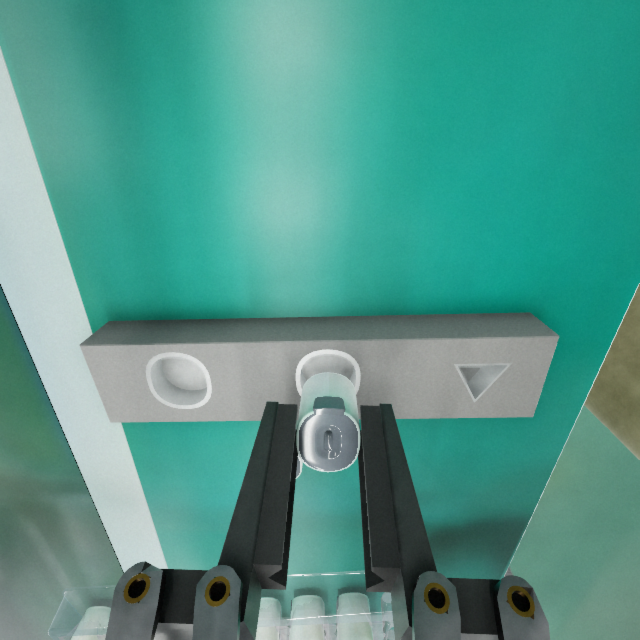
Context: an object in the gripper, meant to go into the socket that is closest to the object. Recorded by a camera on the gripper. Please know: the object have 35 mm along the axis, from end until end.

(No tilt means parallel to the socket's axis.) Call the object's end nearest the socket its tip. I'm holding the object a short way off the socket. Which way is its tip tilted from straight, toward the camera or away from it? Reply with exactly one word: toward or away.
away
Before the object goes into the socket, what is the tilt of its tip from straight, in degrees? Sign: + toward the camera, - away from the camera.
-12.3°
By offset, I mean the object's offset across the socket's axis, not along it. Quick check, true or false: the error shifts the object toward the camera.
False
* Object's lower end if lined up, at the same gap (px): (328, 392)
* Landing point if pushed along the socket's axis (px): (328, 387)
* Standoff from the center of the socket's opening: 10.3 mm
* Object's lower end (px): (328, 400)
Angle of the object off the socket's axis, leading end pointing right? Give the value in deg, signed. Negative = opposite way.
+0.6
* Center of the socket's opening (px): (328, 379)
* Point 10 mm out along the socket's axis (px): (328, 391)
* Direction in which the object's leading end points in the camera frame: [0.03, -0.25, 0.97]
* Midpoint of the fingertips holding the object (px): (328, 424)
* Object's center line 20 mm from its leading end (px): (328, 421)
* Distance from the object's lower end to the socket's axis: 4.9 mm
